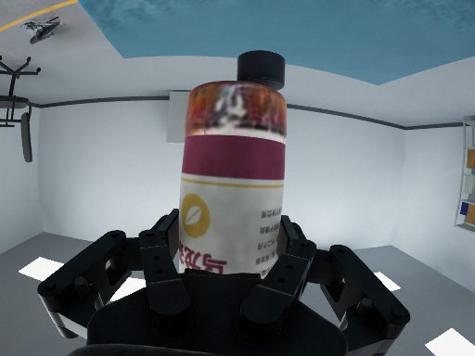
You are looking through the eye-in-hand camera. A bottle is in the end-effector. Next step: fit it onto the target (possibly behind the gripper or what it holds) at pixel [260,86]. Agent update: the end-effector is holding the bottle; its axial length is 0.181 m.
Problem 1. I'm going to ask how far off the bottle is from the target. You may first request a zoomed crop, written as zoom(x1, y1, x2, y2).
zoom(140, 30, 390, 280)
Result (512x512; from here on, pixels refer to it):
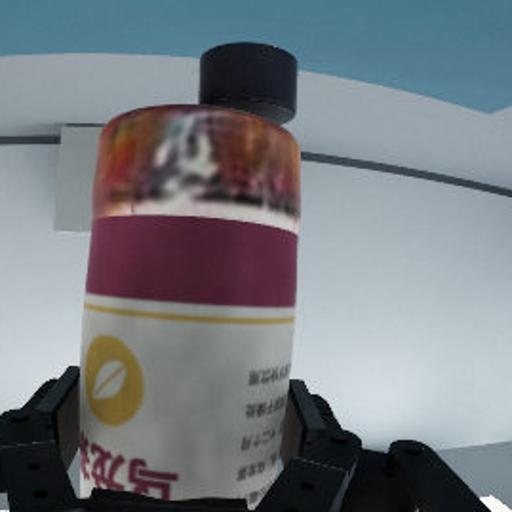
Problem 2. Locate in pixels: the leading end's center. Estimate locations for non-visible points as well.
(200, 134)
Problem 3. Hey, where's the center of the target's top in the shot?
(246, 116)
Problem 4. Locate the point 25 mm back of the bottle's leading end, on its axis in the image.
(194, 210)
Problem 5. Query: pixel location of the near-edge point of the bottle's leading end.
(196, 98)
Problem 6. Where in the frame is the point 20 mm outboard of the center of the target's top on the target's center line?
(243, 178)
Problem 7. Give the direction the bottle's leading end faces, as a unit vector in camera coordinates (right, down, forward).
[0.07, -1.00, -0.05]
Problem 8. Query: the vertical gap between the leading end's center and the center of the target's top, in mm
5.4 mm
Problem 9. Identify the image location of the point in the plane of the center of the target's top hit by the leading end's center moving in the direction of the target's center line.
(201, 118)
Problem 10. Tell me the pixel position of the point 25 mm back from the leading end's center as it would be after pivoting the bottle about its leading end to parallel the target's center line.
(195, 211)
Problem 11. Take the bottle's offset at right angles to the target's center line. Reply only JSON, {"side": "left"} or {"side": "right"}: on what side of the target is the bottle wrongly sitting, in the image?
{"side": "left"}
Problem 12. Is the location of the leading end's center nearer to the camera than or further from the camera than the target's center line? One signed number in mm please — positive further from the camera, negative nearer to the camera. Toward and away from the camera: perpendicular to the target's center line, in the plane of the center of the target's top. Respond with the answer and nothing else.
5.0
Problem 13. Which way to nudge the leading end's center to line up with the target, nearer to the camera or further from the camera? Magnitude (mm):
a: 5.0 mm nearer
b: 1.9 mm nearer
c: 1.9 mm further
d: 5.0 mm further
a
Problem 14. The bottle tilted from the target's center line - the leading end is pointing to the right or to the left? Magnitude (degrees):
right, 1 deg
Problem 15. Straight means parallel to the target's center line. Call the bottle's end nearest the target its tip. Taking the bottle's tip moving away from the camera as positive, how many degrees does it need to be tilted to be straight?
-3°
